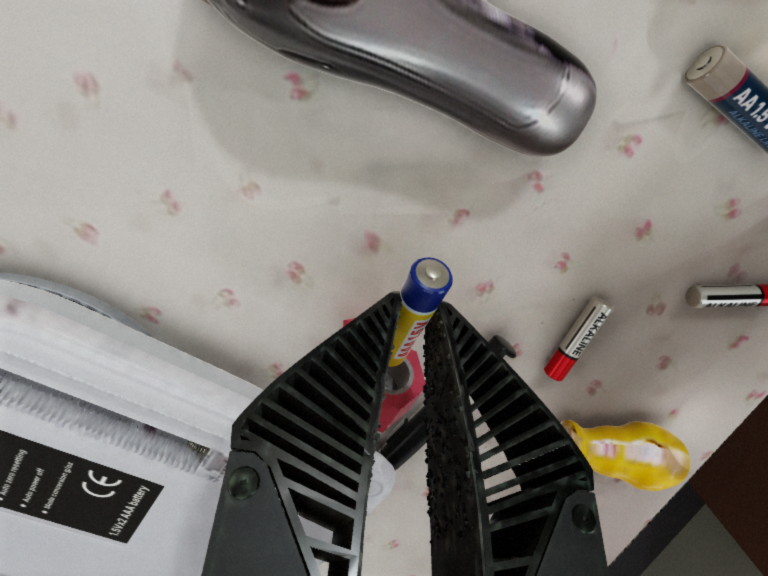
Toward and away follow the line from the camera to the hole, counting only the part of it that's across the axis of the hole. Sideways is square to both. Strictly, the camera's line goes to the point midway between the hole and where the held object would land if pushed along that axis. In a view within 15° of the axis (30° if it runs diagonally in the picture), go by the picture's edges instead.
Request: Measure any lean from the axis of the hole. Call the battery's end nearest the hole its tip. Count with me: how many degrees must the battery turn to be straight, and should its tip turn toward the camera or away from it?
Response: 4 degrees, toward the camera.
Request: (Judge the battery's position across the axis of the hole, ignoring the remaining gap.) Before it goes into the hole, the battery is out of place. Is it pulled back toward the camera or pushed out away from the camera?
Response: Pushed out
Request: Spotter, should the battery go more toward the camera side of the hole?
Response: Yes
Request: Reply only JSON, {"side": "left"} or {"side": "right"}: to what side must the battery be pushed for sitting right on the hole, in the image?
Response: {"side": "right"}
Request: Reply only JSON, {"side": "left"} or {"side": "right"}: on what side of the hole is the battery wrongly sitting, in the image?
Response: {"side": "left"}
